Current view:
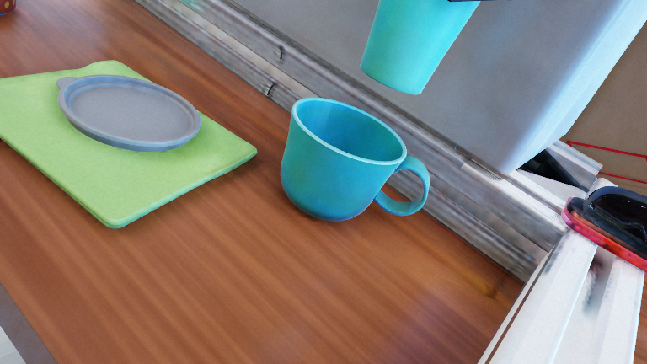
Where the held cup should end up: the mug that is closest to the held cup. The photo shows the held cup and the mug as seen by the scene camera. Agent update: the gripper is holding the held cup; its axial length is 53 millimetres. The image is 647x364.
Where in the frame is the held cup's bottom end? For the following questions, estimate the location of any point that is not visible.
[389, 80]
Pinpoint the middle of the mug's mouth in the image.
[350, 127]
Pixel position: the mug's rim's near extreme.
[340, 149]
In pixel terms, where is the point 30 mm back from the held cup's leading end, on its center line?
[419, 14]
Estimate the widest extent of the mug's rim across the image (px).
116 px
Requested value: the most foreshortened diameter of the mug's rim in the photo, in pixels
44 px
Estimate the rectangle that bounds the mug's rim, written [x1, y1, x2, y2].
[296, 98, 403, 160]
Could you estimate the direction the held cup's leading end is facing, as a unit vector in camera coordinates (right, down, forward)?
[-0.36, 0.82, 0.44]
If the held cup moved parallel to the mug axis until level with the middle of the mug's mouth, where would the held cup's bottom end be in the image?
[365, 132]
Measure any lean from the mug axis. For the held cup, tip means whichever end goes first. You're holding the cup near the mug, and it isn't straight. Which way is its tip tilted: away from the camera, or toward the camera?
toward
